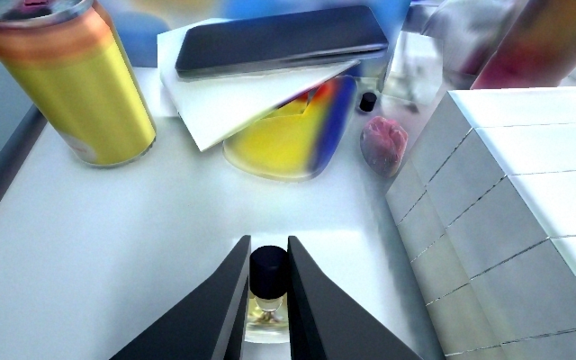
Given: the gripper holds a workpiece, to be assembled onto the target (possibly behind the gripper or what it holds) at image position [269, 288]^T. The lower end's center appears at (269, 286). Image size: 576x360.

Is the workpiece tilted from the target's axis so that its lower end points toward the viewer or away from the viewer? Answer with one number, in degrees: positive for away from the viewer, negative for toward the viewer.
-32.9

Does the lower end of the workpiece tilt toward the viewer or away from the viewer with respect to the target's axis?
toward

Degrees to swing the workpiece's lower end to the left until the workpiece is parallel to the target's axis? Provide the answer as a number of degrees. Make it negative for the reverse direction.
-0.8

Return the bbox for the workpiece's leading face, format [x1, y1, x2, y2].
[249, 273, 289, 300]

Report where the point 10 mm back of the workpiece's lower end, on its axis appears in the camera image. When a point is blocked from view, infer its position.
(269, 264)

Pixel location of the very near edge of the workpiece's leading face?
(269, 300)

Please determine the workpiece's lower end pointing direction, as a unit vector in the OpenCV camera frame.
[-0.05, 0.93, 0.36]

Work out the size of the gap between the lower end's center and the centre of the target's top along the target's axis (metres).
0.005 m

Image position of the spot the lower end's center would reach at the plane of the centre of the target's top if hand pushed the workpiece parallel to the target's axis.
(269, 289)
